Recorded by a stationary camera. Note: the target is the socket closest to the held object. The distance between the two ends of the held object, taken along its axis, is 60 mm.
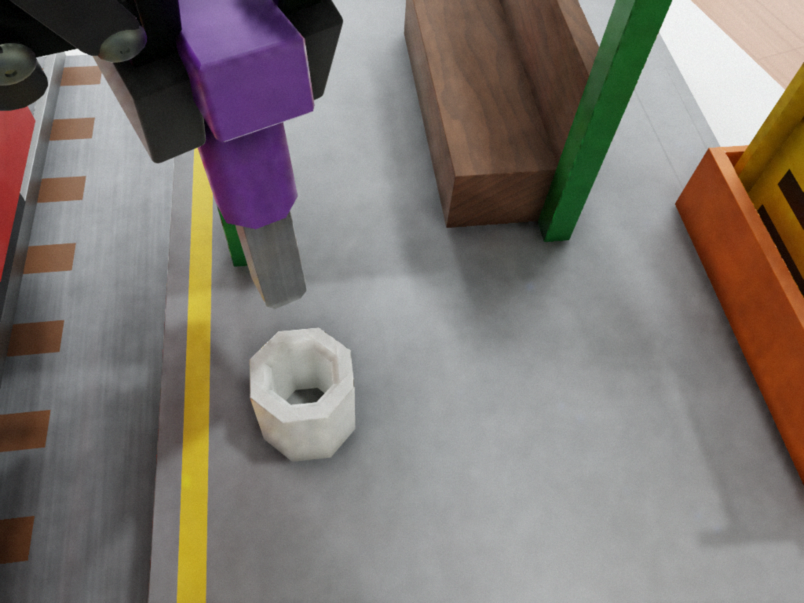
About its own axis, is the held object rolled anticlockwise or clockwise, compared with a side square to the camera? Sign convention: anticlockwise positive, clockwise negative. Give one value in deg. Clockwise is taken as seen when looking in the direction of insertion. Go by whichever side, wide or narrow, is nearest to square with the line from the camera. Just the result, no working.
11

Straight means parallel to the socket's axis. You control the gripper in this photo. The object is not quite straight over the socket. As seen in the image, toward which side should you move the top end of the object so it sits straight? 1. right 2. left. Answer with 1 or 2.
1

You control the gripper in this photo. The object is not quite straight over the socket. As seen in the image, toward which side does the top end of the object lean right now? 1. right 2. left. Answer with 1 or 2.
2

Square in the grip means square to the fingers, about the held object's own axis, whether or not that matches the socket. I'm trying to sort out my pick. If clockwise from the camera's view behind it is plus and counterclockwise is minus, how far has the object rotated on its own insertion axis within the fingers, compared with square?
6°

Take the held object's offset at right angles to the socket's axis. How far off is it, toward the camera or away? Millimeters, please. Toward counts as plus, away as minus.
-4.8 mm

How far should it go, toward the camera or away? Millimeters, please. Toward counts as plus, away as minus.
+4.8 mm

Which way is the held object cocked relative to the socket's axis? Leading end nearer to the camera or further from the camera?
nearer

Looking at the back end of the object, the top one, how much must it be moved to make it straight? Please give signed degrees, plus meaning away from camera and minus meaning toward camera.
-6°

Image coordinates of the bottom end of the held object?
x=282, y=294

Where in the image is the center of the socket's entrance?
x=301, y=373

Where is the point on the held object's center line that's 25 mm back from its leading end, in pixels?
x=256, y=196

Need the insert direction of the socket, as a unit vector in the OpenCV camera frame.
[-0.05, 0.53, 0.84]

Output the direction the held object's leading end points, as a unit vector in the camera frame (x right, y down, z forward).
[0.02, 0.61, 0.79]

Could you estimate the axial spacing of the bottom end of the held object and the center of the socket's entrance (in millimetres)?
24.4

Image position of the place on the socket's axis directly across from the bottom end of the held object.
x=291, y=314

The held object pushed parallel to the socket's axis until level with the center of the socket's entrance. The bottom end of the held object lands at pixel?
x=293, y=354
